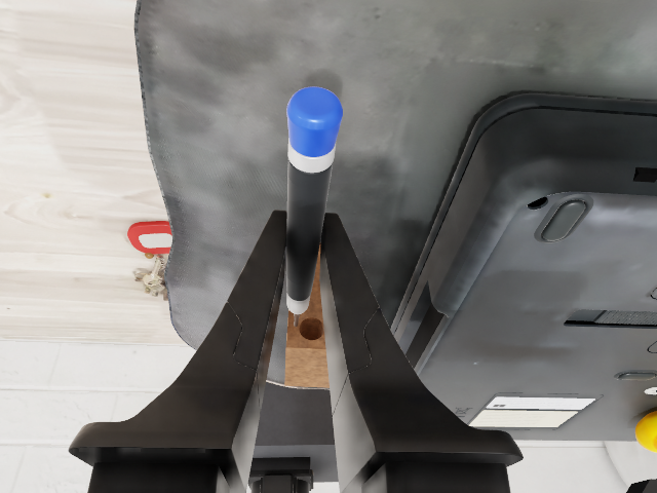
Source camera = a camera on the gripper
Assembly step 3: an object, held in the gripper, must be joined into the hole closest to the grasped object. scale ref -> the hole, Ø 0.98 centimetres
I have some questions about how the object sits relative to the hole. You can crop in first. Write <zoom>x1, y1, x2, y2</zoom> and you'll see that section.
<zoom>230, 260, 340, 370</zoom>
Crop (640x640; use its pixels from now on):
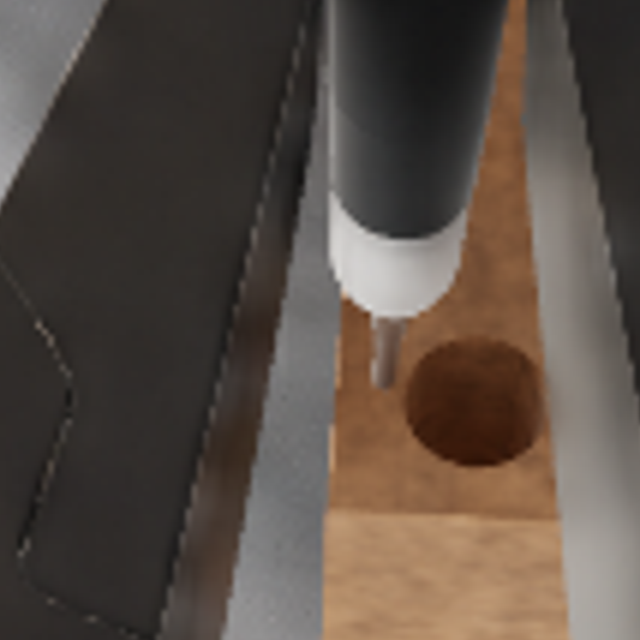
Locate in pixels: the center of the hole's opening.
[476, 401]
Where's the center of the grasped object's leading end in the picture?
[383, 391]
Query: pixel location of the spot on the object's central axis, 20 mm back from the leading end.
[395, 254]
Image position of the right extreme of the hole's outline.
[550, 407]
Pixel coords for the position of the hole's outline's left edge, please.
[403, 395]
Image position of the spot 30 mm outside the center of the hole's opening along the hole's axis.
[503, 159]
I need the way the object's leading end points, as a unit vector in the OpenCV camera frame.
[-0.09, 0.54, 0.83]
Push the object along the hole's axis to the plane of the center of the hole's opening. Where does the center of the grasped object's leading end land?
[383, 399]
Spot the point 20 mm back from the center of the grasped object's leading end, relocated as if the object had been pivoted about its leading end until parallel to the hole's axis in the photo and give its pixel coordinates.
[392, 234]
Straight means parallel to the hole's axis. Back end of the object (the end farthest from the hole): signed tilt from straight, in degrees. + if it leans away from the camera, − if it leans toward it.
-3.8°
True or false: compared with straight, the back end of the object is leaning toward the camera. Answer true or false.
true
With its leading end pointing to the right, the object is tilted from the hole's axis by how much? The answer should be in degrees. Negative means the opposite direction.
-0.8
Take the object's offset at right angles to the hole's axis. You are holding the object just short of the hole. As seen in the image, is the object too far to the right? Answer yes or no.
No
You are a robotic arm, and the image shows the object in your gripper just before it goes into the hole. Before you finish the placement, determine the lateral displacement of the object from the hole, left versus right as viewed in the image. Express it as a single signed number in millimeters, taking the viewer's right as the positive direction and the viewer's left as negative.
-6.2 mm
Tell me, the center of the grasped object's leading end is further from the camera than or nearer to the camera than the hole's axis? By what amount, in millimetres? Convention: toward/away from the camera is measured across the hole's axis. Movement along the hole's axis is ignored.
0.4 mm nearer
